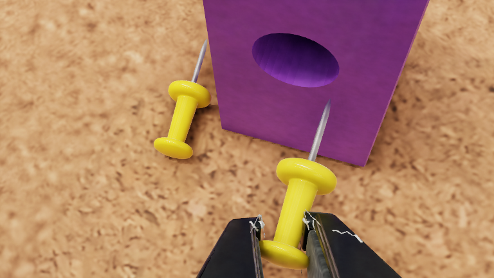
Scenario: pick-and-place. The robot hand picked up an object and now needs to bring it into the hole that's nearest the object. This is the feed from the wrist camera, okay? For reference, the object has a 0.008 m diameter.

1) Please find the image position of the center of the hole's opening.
(294, 61)

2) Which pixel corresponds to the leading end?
(330, 98)

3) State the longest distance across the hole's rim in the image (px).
90 px

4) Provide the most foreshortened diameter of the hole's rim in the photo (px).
49 px

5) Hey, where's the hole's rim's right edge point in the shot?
(338, 74)

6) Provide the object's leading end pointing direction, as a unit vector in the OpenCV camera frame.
[0.31, -0.86, 0.39]

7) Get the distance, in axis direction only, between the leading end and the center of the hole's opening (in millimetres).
3.0 mm

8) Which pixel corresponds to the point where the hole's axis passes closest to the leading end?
(289, 79)

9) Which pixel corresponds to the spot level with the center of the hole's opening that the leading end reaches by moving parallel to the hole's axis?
(335, 80)

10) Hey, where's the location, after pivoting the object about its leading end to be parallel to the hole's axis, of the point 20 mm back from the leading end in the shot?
(291, 233)

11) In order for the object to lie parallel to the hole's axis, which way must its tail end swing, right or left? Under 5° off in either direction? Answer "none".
none

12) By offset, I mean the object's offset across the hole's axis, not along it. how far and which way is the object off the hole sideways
6.1 mm right

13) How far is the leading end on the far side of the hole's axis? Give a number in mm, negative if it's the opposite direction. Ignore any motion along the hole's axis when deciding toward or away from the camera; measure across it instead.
1.7
